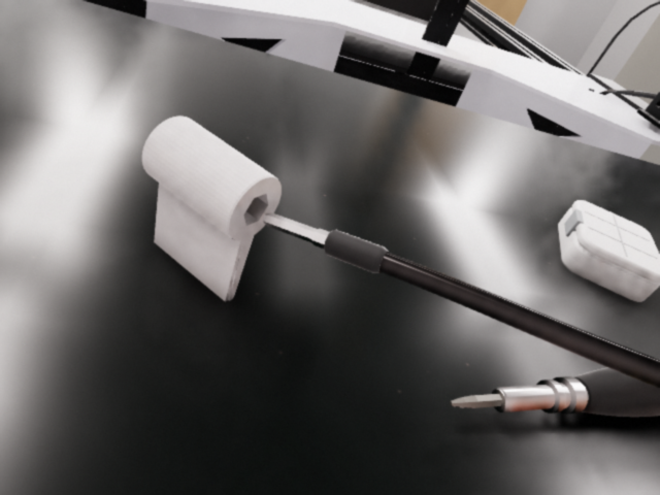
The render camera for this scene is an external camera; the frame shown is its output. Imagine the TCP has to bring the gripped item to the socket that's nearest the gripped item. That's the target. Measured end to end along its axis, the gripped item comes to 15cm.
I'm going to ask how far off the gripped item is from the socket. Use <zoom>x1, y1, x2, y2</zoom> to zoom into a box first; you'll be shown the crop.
<zoom>200, 150, 350, 300</zoom>
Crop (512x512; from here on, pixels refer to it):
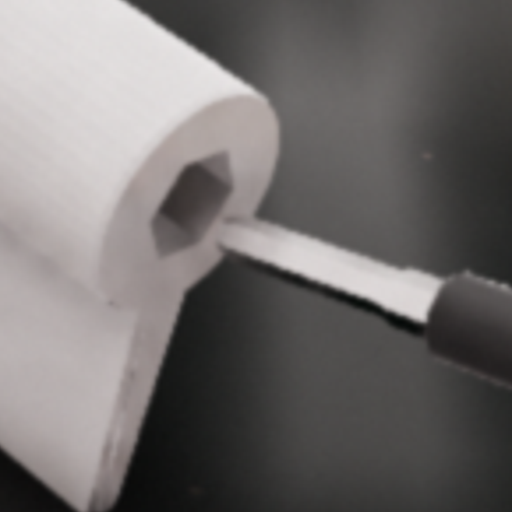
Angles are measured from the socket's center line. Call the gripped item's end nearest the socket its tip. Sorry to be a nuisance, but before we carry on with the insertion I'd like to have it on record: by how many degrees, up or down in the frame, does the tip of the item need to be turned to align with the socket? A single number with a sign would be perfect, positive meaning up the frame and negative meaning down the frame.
+13.5°
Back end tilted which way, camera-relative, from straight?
Toward the camera.
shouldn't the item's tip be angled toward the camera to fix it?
yes
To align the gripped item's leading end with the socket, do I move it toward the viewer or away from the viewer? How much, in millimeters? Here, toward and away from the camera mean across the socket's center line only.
toward, 2.7 mm
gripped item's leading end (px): [224, 232]
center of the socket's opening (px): [193, 204]
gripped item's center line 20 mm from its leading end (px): [438, 312]
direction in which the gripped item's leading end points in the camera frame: [-0.87, -0.33, 0.36]
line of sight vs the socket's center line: 61.9°
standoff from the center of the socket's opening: 2.3 mm
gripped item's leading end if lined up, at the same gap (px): [213, 220]
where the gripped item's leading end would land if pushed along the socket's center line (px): [203, 217]
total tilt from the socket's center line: 14.1°
